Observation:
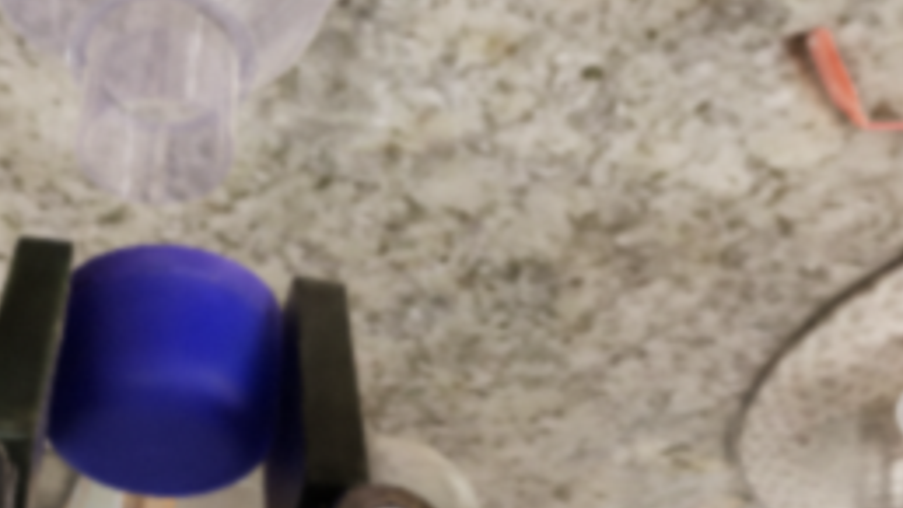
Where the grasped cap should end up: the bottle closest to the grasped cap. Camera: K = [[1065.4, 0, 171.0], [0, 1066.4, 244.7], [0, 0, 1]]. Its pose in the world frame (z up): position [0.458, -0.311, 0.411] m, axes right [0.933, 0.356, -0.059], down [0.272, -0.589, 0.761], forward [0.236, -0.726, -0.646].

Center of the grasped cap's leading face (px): (168,318)
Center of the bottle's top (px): (153,151)
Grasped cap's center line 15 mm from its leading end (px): (159,414)
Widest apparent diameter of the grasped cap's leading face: 228 px
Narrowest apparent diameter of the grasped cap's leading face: 138 px
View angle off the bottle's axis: 45°
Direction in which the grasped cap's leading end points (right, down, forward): [0.08, -0.75, 0.65]
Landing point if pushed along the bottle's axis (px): (181,142)
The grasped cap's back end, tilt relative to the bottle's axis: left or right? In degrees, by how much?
1° left
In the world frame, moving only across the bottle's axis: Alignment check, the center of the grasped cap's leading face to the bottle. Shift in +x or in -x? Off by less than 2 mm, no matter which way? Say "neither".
-x
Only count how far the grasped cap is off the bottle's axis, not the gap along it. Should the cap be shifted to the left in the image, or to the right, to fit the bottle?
It should be shifted to the left.
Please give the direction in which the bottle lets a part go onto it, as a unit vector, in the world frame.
[0.00, 0.00, -1.00]
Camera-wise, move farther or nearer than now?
Farther
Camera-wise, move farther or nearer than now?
Farther
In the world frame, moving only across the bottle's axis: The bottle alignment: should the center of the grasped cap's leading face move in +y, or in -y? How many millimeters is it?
3.5 mm -y
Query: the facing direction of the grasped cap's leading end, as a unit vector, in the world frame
[0.02, 0.00, -1.00]
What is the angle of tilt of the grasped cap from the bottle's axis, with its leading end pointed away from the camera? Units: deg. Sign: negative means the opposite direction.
+1
